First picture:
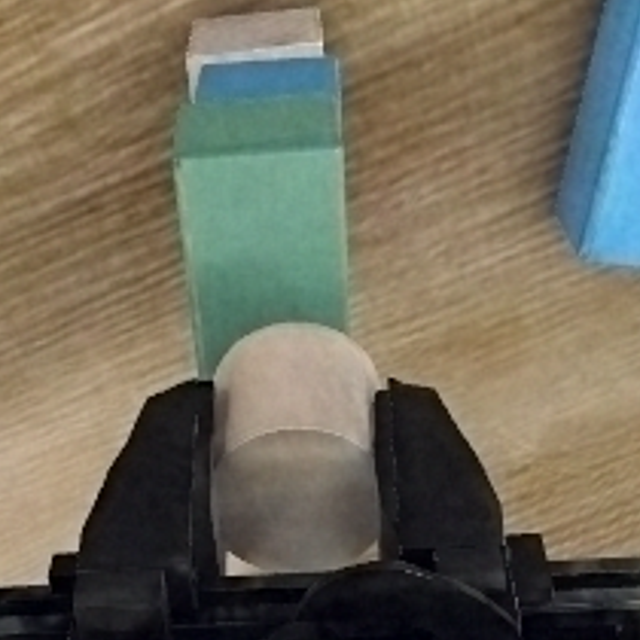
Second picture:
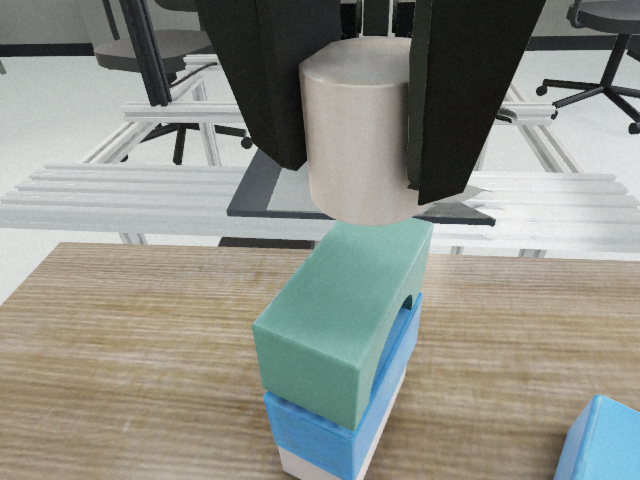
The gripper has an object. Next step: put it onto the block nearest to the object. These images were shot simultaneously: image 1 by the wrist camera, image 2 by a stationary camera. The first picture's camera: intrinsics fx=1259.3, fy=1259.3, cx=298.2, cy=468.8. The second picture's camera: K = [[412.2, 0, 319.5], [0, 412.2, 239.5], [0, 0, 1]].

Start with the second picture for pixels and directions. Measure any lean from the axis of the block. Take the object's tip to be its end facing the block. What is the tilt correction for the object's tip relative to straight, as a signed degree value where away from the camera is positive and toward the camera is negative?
-2°
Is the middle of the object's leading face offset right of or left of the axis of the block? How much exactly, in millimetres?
3.6 mm right
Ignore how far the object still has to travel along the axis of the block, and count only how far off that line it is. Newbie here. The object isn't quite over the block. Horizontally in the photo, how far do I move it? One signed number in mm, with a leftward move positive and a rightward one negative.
+3.6 mm
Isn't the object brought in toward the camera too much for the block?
Yes
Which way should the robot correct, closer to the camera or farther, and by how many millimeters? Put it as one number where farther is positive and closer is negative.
+3.3 mm
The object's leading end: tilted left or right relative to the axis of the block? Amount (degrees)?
1° right
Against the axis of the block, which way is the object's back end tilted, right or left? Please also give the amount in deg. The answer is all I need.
1° left
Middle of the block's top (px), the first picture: (269,309)
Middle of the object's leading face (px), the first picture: (296,393)
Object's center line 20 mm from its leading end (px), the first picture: (297,465)
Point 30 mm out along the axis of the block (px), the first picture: (268,392)
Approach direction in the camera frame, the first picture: [-0.01, -0.57, 0.82]
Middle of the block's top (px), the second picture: (354,266)
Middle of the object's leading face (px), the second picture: (370,189)
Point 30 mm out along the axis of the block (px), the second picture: (355,174)
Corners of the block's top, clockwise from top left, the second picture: (350,200), (435,221), (359,369), (249,323)
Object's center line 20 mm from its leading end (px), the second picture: (371,108)
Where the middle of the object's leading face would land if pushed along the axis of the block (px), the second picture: (366,274)
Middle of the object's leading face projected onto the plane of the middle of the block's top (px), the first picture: (294,316)
